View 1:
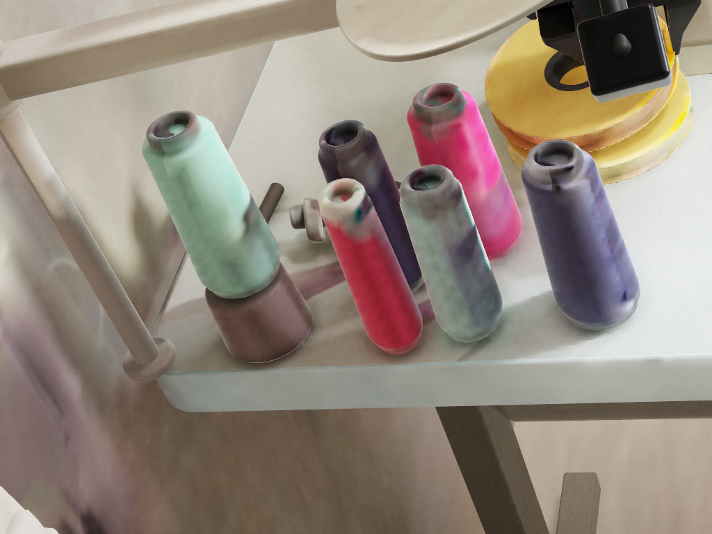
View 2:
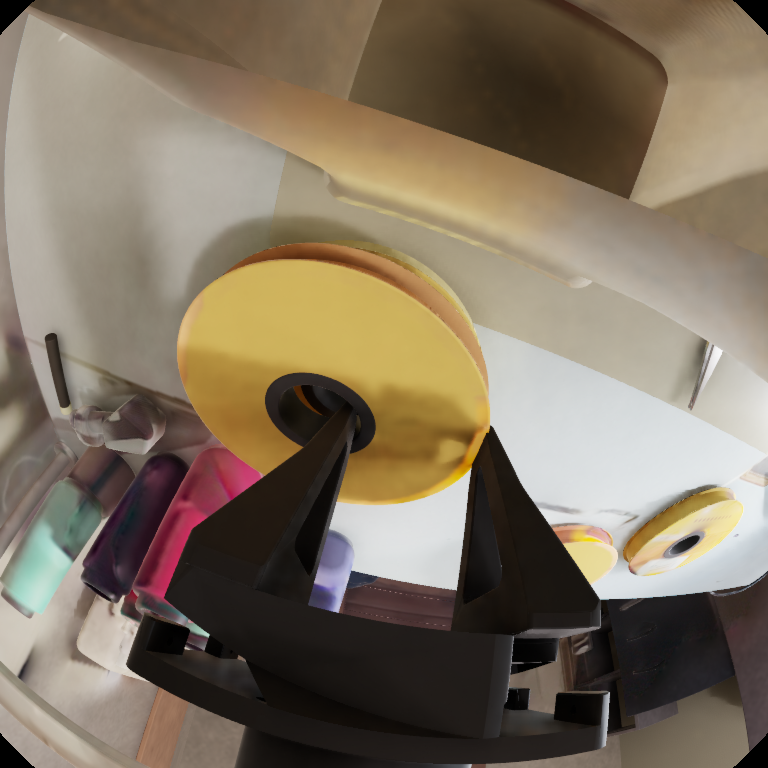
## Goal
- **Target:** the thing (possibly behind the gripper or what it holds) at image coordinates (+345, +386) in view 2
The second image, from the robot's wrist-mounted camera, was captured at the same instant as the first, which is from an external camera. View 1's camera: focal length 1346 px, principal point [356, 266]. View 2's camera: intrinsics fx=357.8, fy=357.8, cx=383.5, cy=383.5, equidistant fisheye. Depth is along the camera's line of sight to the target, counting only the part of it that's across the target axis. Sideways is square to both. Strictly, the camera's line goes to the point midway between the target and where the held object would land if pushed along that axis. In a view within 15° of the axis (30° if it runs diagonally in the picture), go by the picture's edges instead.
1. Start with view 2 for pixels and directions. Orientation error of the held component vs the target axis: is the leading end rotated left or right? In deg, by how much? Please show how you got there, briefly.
Leading end at [330, 390]
10 mm back along its center line: [323, 408]
If it were straight, that would be at [324, 406]
The difference has a component of 0.8 px left
At about 2.67 px/mm, that's 0.8 / 2.67 = 0.3 mm
Its rear end leans asin(0.3 / 10) = 2° that way, so its leading end points right
So: right, 2°
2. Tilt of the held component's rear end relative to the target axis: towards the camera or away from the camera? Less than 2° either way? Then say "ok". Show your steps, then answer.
Leading end at [330, 390]
10 mm back along its center line: [323, 408]
If it were straight, that would be at [324, 406]
The difference has a component of 2.9 px away from the camera
At about 2.03 px/mm, that's 2.9 / 2.03 = 1.4 mm
Its rear end leans asin(1.4 / 10) = 8° that way, so its leading end points towards the camera
So: away
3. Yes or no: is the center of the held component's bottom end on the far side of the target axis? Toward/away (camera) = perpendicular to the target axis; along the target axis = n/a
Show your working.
View 2: leading end at [330, 390], target at [345, 386]
View 1: leading end at [583, 83], target at [593, 105]
Let g be the gap along the axis, d the offset away from view 2's camera, and s the offset to the right in view 2
s ≈ -5.2 mm
In view 2 it looks 3.5 mm out along the axis: 0.59 g + 0.81 d + 0.02 s = 3.5
In view 1 it looks 15.4 mm out along the axis: 0.8 g - 0.57 d - 0.18 s = 15.4
Solving: g = 14.0 mm, d = -5.7 mm
So: no
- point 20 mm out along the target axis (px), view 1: [588, 81]
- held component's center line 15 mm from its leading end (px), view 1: [577, 67]
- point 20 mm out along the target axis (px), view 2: [335, 415]
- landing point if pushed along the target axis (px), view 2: [337, 372]
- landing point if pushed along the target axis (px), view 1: [587, 100]
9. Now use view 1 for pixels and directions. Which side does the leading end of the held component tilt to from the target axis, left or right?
right
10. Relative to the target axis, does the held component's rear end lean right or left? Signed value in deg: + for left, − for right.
4
